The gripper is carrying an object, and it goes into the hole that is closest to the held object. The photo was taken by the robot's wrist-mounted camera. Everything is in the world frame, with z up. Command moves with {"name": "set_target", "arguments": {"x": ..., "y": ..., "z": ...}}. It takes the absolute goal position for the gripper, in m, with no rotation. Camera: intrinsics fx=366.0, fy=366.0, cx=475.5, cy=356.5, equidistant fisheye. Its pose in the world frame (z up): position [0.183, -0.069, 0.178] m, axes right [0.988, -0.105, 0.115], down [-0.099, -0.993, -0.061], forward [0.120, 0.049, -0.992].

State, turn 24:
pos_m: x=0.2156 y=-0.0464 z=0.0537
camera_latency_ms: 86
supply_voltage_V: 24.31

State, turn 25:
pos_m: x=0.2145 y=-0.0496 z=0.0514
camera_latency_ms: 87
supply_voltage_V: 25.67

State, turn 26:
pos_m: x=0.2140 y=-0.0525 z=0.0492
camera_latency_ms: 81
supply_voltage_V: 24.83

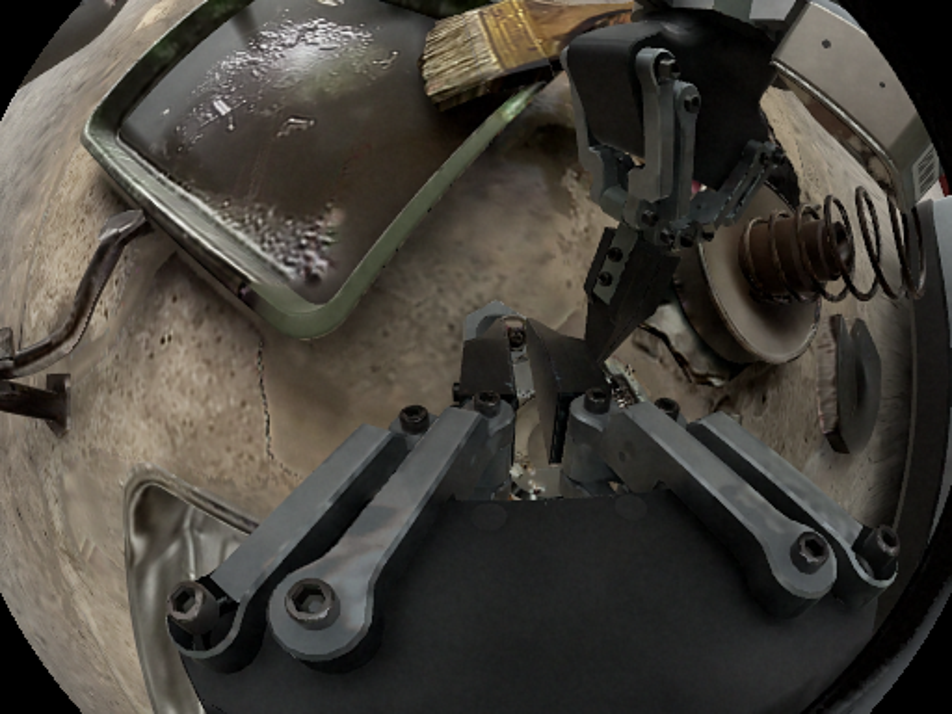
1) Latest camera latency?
81 ms

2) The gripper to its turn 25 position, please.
{"name": "set_target", "arguments": {"x": 0.2145, "y": -0.0496, "z": 0.0514}}

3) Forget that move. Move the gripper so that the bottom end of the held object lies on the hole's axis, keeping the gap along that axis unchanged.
{"name": "set_target", "arguments": {"x": 0.2125, "y": -0.0503, "z": 0.0492}}
